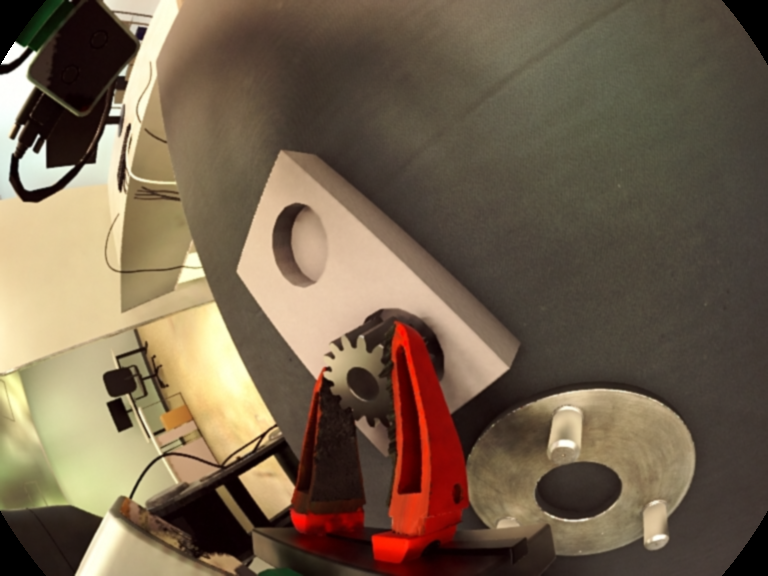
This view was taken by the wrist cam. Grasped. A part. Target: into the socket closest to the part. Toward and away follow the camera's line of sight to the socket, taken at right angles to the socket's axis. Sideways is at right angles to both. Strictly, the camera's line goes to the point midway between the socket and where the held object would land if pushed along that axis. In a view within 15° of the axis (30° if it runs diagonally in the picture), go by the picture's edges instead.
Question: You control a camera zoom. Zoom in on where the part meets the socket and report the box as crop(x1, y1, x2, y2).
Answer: crop(270, 240, 430, 400)
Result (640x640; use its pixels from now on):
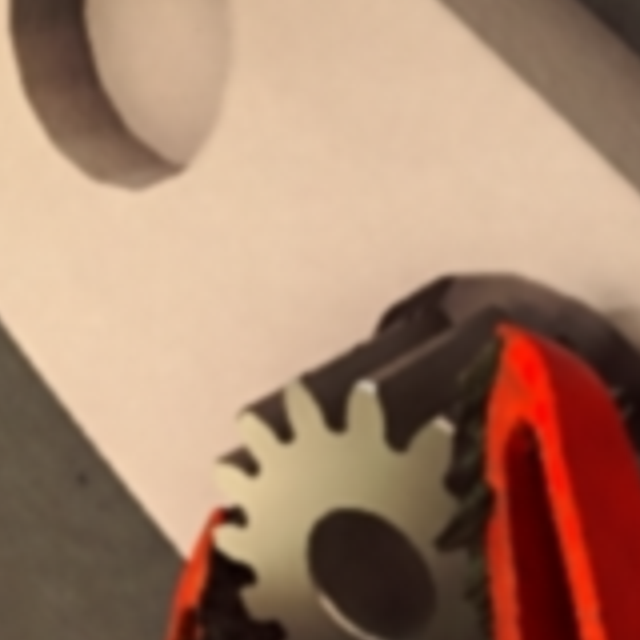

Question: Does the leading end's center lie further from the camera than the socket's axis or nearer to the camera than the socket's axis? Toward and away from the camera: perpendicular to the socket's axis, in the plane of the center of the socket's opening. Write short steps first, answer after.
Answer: Leading end at [495, 478], socket at [510, 466]
Gap along the axis ≈ 0.9 mm
Pushed straight in, it lands at [499, 475]
Its miss has a component of 14.5 px further from the camera
Scale that way ≈ 6.72 px/mm
Offset = 14.5 / 6.72 = 2.2 mm
=> Further

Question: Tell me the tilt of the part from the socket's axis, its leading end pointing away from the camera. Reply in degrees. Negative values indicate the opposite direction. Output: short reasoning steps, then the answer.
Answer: Leading end at [495, 478]
20 mm back along its center line: [398, 556]
If it were straight, that would be at [393, 553]
The difference has a component of 1.8 px nearer to the camera
At about 6.76 px/mm, that's 1.8 / 6.76 = 0.3 mm
Its back end leans asin(0.3 / 20) = 1° that way, so its leading end points further from the camera
=> 1

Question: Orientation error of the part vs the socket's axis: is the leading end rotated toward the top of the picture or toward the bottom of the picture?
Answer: Up

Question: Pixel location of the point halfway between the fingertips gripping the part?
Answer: [384, 465]

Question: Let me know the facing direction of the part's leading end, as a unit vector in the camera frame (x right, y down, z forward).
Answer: [0.52, -0.22, 0.83]

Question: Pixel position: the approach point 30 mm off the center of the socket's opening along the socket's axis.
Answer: [349, 583]

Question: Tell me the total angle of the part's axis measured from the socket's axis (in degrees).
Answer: 2
